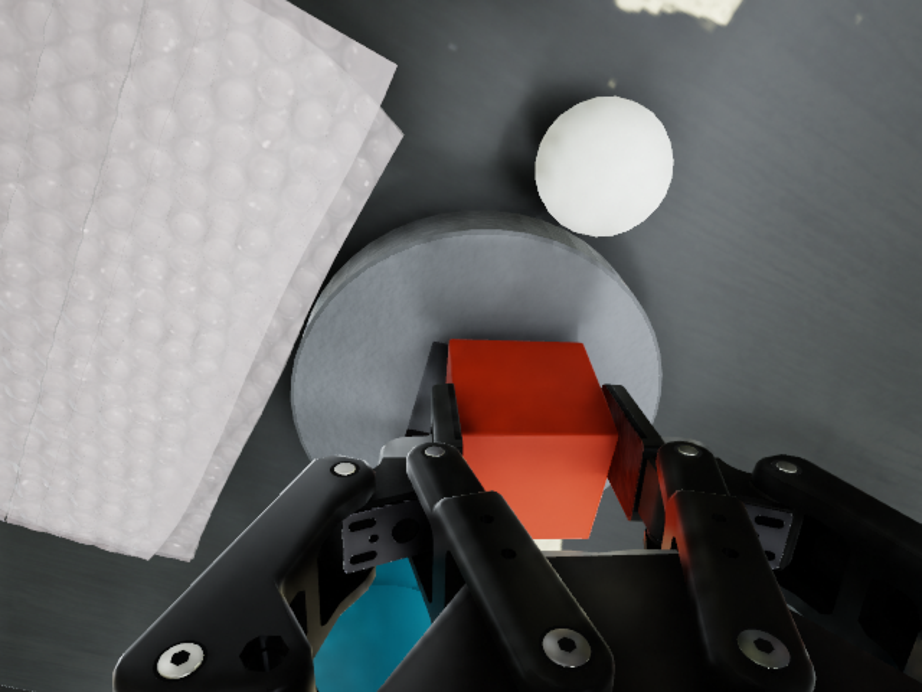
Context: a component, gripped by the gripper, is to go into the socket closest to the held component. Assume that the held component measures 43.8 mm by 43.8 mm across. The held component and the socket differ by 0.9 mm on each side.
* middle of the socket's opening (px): (478,408)
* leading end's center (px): (508,392)
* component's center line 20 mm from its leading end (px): (516,432)
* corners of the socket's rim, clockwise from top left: (433,340), (560,368), (518,467), (402,446)
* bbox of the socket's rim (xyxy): [402, 340, 560, 467]
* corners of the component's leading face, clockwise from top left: (448,337), (583,341), (560,439), (441,438)
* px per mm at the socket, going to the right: 2.8
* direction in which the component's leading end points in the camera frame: [-0.06, -0.57, 0.82]
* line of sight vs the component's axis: 40 degrees
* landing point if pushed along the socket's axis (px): (507,384)
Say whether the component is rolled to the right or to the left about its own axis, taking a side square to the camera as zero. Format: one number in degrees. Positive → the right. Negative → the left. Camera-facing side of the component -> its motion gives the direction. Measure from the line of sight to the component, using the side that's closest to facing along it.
15
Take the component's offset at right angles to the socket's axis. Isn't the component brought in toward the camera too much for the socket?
Yes
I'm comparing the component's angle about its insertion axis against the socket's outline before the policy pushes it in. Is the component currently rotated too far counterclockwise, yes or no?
Yes.
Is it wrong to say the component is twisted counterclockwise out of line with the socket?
No
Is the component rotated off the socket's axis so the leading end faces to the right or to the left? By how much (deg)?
1 degree right
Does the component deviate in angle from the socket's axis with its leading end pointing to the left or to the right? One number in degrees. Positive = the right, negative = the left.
1
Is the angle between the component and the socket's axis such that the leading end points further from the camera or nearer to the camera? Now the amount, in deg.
6 degrees nearer
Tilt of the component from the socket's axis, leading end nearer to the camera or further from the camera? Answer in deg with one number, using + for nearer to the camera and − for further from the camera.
6
